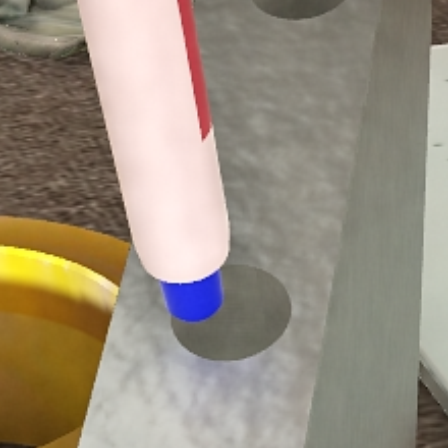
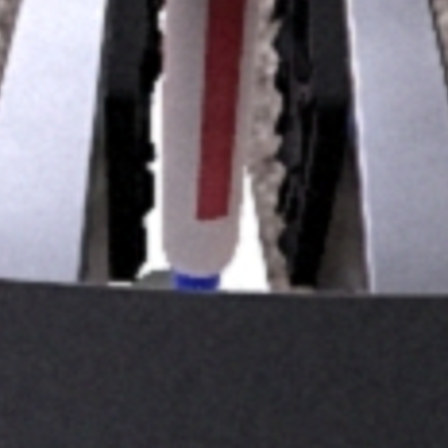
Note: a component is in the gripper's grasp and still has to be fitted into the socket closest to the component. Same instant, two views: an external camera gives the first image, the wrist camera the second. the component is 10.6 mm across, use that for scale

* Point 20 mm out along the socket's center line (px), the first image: [205, 196]
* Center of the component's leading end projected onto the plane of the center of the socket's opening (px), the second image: [196, 297]
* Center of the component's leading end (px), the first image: [195, 304]
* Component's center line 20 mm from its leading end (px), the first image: [169, 173]
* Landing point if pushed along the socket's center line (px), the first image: [199, 318]
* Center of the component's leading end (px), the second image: [197, 284]
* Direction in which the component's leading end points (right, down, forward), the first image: [0.08, 0.65, 0.76]
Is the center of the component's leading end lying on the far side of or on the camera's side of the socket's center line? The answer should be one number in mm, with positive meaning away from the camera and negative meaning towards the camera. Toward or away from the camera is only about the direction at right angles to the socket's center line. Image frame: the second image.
1.6
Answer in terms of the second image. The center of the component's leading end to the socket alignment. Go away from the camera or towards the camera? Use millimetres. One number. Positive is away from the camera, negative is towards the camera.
-1.6
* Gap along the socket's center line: 2.8 mm
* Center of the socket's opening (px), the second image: [172, 305]
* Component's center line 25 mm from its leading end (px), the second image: [203, 170]
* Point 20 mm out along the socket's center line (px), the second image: [173, 207]
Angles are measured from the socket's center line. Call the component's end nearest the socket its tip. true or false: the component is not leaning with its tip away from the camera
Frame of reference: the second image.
false
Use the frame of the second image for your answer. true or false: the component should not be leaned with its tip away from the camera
true
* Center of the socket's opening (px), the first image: [230, 311]
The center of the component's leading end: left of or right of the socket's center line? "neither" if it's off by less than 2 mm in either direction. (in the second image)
Right
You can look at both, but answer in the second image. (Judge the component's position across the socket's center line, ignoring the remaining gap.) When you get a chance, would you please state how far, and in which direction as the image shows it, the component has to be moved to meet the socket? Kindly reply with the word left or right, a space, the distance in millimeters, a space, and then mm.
left 3.4 mm
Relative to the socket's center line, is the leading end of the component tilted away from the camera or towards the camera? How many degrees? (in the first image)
5° towards
